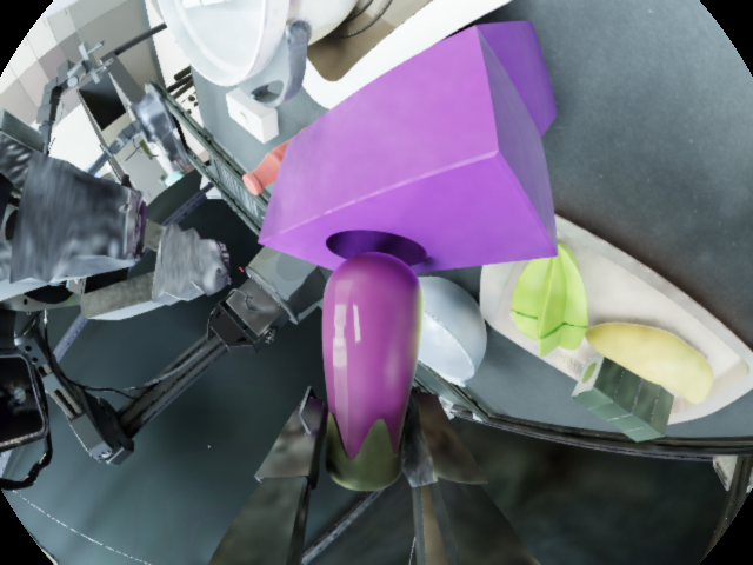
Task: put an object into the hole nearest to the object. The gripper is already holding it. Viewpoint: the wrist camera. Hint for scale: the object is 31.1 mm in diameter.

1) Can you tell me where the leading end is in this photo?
(376, 254)

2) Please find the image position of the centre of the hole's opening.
(376, 251)

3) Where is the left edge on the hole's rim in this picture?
(325, 245)

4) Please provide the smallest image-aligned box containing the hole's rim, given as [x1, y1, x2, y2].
[325, 229, 426, 267]

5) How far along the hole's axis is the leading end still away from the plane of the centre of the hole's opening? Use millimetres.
2.8 mm

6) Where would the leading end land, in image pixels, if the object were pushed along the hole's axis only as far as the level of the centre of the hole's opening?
(377, 246)

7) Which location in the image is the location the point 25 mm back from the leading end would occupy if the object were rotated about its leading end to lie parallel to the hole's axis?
(366, 332)

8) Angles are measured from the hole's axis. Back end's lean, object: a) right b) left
a

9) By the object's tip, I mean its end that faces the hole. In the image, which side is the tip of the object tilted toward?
Left

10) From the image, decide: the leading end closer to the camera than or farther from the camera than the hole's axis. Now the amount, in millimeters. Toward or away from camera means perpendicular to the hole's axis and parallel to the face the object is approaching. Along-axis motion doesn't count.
4.4 mm closer

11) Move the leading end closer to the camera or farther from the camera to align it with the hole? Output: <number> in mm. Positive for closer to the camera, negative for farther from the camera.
-4.4

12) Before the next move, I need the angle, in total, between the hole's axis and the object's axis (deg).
4
